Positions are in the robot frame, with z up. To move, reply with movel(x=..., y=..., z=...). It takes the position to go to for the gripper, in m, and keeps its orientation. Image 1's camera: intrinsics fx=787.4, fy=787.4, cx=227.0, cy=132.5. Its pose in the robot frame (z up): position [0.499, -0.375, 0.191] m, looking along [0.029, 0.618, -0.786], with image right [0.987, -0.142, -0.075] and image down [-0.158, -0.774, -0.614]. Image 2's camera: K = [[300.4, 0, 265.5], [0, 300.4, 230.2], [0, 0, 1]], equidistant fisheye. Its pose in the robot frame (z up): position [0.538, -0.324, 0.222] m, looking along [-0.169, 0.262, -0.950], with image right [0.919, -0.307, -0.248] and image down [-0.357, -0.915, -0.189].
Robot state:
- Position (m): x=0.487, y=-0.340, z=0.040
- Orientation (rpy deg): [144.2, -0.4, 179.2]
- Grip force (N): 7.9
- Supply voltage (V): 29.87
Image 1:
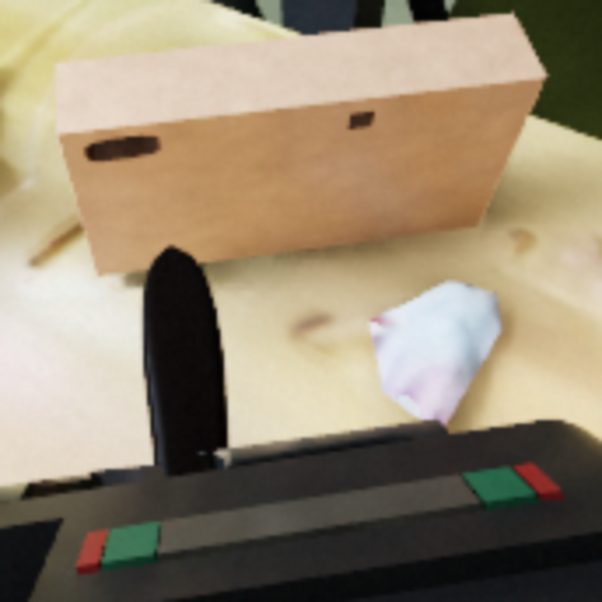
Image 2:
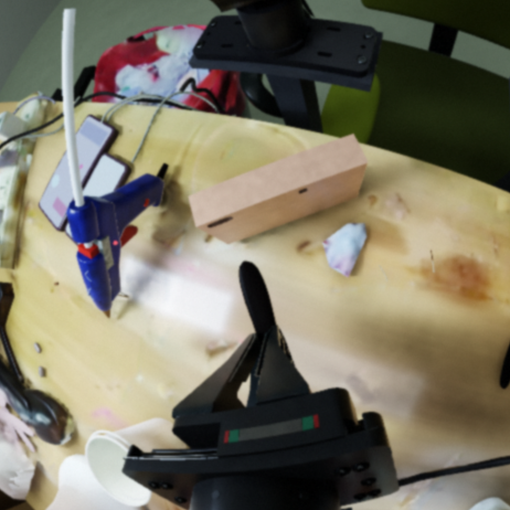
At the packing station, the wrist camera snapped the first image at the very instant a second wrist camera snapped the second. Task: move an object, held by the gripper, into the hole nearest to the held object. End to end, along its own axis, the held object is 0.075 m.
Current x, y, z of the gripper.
x=0.487, y=-0.340, z=0.040
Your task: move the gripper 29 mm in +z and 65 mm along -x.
movel(x=0.422, y=-0.340, z=0.069)
